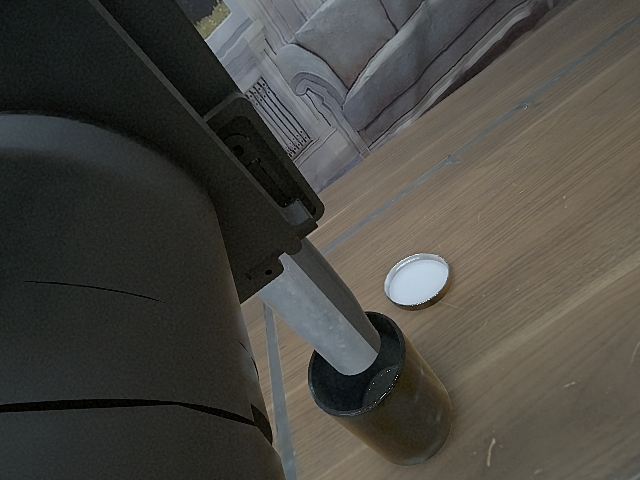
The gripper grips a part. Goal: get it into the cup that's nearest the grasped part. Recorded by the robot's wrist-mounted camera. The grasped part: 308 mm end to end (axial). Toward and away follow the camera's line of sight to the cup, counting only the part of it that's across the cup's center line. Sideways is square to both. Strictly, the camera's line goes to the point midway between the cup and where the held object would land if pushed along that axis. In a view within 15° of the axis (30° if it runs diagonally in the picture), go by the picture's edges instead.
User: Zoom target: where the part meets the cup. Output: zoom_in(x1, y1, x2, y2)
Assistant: zoom_in(240, 240, 480, 480)
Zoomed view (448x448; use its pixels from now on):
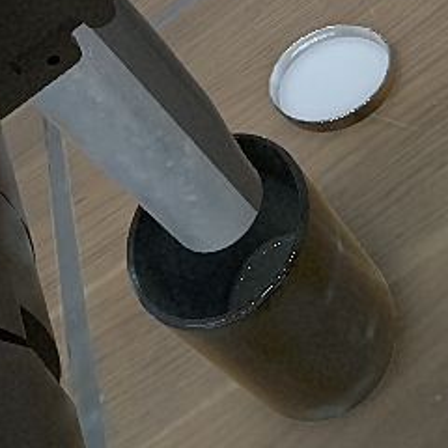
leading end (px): (216,203)
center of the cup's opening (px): (209,218)
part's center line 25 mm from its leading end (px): (187,172)
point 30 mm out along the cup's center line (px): (173,181)
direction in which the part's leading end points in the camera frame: [0.55, 0.69, 0.47]
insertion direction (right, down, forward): [0.55, 0.69, 0.47]
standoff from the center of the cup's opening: 2.8 mm
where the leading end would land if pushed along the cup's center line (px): (219,206)
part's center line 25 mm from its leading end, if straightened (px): (187,172)
